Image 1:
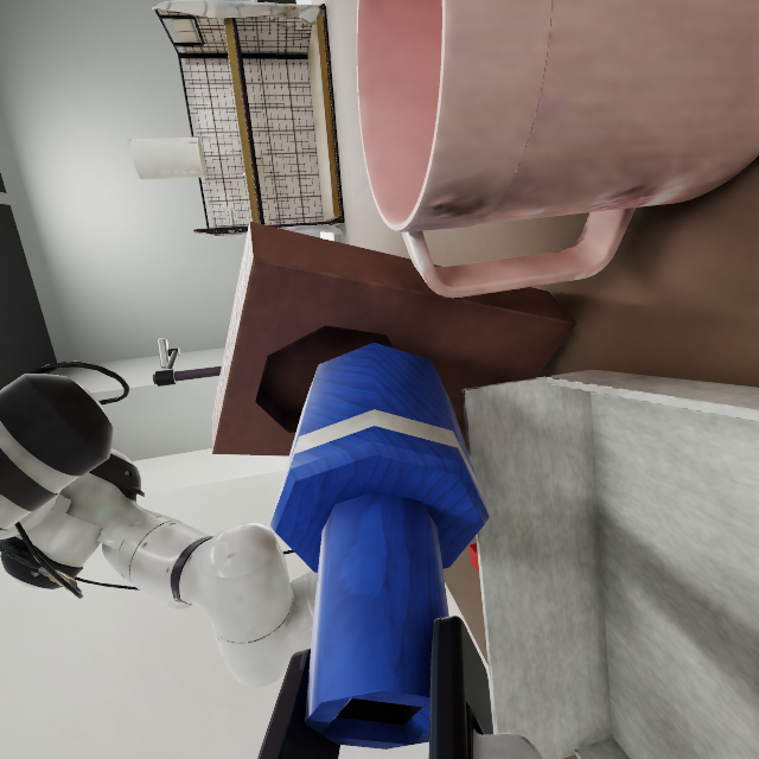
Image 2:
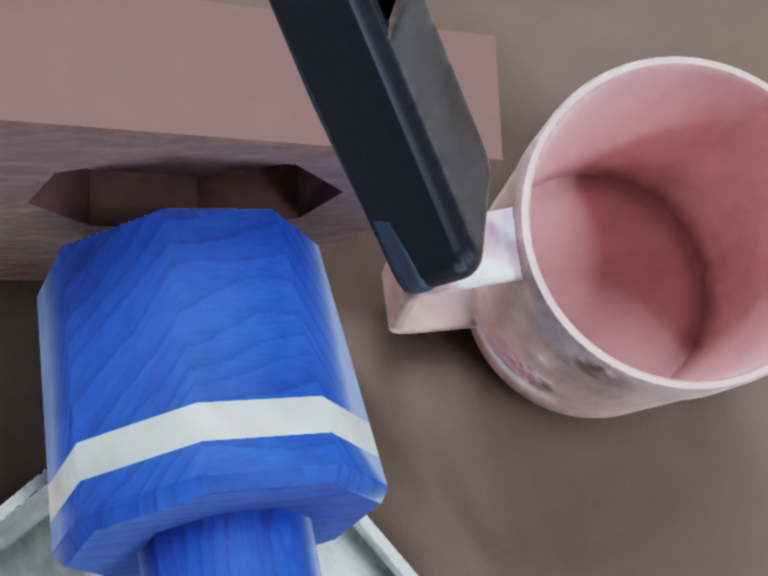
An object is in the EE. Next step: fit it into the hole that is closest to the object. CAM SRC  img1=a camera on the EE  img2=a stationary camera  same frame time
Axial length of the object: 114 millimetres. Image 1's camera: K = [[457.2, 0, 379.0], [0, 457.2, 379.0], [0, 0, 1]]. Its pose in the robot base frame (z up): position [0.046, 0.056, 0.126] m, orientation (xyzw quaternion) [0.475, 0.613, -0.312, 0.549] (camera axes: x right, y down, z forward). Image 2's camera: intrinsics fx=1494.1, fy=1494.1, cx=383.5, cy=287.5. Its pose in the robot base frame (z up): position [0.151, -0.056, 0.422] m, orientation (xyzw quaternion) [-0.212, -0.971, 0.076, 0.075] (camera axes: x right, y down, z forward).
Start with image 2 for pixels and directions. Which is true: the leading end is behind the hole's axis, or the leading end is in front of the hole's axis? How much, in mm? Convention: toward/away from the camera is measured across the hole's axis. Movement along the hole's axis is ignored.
behind, 16.6 mm
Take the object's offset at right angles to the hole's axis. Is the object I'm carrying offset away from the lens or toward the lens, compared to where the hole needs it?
It's offset away from the lens.
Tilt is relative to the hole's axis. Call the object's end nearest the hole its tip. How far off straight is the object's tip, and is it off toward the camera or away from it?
13.4°, away from the camera
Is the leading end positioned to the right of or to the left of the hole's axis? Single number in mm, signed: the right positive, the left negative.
-2.0
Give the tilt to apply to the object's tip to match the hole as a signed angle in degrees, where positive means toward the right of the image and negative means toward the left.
+7.7°
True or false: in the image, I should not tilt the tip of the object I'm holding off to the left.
True
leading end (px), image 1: (377,405)
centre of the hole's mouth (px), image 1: (333,386)
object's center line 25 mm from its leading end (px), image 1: (377,446)
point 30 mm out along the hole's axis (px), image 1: (346,439)
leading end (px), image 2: (178,269)
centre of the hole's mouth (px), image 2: (186,197)
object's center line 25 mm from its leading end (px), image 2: (196,372)
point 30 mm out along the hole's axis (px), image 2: (189,334)
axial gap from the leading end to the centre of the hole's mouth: 12.7 mm
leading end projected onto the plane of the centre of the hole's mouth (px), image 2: (177,214)
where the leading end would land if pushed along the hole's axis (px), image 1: (370,385)
